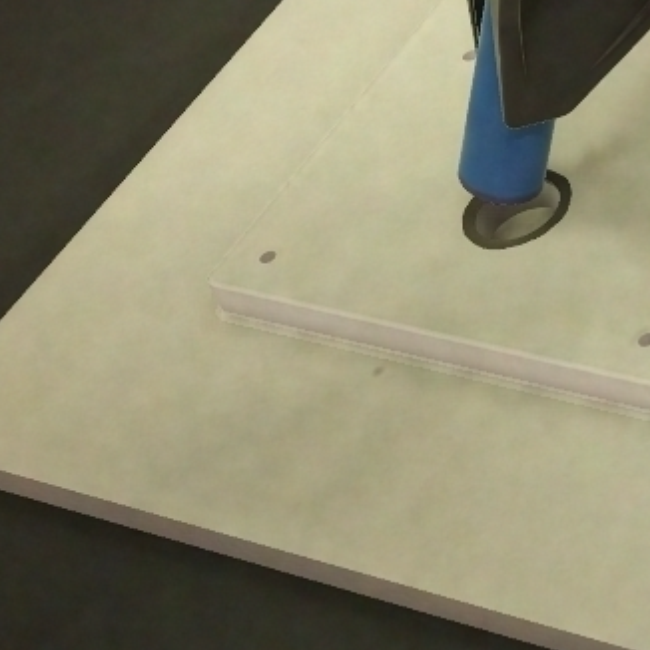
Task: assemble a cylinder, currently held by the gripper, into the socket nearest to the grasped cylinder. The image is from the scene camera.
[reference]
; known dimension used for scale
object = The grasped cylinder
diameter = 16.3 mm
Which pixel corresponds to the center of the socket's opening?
(516, 208)
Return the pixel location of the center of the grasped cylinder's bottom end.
(500, 179)
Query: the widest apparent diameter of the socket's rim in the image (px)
91 px
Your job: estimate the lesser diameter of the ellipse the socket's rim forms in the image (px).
55 px
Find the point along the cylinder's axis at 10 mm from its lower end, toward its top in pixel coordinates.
(507, 137)
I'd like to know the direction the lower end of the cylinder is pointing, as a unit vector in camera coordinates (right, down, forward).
[-0.15, 0.78, 0.61]
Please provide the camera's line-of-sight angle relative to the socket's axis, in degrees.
53 degrees
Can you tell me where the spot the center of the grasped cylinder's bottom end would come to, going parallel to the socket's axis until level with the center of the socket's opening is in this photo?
(513, 208)
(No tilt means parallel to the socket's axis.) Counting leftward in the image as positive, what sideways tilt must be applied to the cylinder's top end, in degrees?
26°
